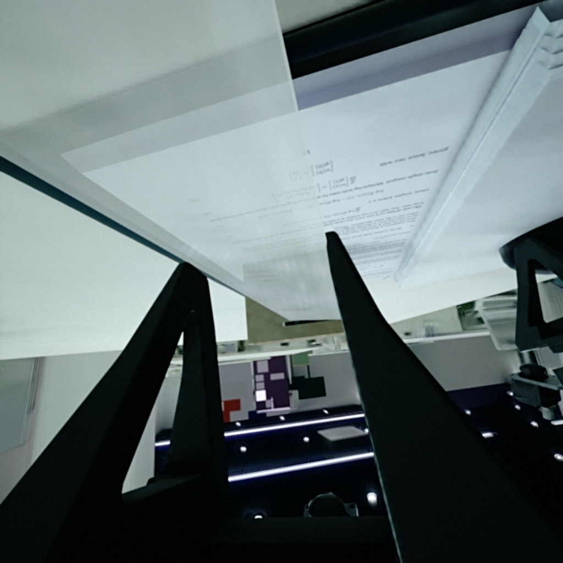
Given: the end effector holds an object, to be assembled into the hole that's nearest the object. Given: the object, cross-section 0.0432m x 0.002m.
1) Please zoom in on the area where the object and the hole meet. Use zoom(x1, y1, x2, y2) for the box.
zoom(240, 240, 360, 360)
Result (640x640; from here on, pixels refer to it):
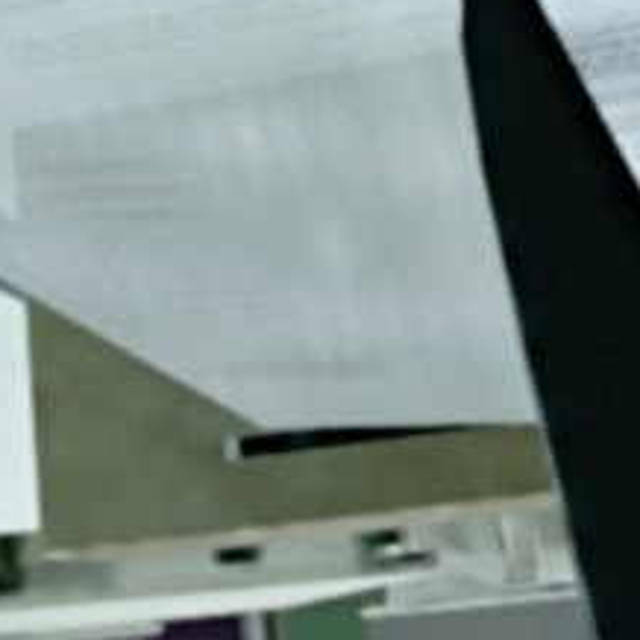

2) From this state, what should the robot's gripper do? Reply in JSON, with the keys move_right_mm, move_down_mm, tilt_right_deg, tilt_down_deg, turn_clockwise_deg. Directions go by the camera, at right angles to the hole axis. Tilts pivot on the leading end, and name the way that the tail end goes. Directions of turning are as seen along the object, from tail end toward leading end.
{"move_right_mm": -4.3, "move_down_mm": 1.3, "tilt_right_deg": -1, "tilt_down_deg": 0, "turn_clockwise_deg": -6}

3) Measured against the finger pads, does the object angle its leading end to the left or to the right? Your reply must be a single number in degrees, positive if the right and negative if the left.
0

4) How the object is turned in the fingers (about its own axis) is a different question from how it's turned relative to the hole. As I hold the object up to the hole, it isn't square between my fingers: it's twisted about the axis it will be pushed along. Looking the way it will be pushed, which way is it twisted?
Clockwise

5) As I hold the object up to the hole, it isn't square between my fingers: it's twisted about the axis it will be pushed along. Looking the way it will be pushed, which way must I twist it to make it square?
Counterclockwise

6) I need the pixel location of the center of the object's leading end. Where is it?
(402, 418)

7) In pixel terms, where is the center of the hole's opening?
(377, 429)

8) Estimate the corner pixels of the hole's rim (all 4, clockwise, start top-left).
(237, 437), (521, 399), (525, 421), (239, 458)

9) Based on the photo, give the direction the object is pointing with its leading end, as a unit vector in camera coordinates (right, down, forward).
[0.23, 0.25, 0.94]

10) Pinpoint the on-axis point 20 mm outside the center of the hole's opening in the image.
(356, 413)

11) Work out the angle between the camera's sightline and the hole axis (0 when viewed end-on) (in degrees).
11°

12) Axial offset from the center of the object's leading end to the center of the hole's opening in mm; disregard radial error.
Can't tell exactly from nearly end-on: roughly 0 to 8 mm. A look from the side would help.

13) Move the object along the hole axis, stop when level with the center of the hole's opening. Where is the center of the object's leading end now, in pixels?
(405, 420)

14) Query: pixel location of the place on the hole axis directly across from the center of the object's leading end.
(375, 427)

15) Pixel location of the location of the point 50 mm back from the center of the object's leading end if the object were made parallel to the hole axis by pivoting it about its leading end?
(345, 368)

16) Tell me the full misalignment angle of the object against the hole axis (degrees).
1°
